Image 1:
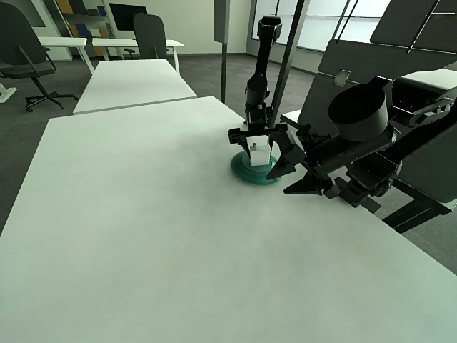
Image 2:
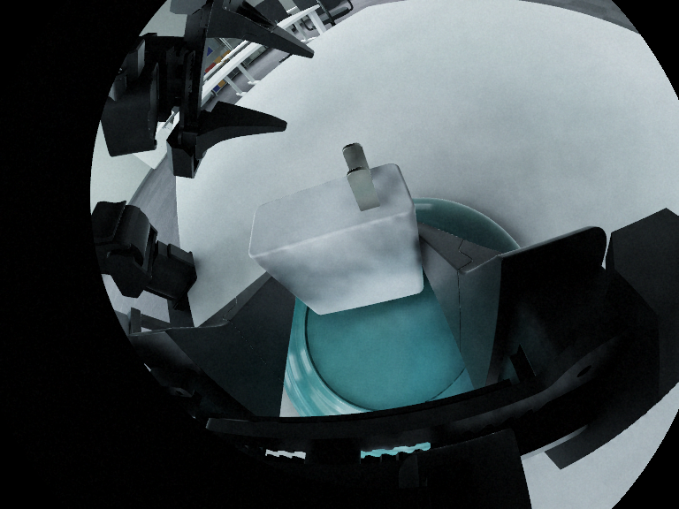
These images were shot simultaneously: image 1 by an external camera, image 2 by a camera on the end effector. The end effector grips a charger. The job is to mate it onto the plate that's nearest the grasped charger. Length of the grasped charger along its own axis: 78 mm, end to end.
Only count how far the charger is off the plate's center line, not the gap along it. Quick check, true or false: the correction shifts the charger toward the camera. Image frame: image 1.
False
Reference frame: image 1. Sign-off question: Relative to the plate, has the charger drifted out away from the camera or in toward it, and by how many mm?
In toward the camera, 14.7 mm
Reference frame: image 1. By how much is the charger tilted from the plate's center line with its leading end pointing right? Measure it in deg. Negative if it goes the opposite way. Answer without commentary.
+9
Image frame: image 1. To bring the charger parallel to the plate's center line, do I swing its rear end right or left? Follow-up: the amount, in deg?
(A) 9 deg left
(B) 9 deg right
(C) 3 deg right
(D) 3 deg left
B
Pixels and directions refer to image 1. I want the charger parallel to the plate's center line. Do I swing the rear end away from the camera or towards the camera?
Away
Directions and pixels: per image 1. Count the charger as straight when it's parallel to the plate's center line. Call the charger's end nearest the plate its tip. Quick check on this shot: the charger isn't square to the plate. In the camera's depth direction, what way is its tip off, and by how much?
Away from the camera, 7°
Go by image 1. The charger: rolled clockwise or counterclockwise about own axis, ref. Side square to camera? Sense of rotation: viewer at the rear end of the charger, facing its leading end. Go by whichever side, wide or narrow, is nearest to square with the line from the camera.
Counterclockwise
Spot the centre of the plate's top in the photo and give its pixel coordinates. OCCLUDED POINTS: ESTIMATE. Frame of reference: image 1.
[256, 161]
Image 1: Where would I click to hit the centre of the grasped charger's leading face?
[259, 162]
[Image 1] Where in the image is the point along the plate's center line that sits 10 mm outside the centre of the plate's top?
[257, 158]
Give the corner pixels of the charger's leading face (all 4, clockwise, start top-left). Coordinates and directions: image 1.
[250, 160], [267, 158], [269, 164], [250, 166]
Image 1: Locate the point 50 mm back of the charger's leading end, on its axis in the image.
[259, 150]
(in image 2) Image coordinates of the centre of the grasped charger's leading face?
[365, 283]
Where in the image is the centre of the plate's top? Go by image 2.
[386, 314]
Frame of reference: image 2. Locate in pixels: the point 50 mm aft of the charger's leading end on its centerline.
[333, 227]
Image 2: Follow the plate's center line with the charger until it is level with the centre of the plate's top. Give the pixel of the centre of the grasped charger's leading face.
[372, 288]
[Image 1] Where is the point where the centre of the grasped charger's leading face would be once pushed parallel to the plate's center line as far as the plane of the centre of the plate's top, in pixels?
[258, 164]
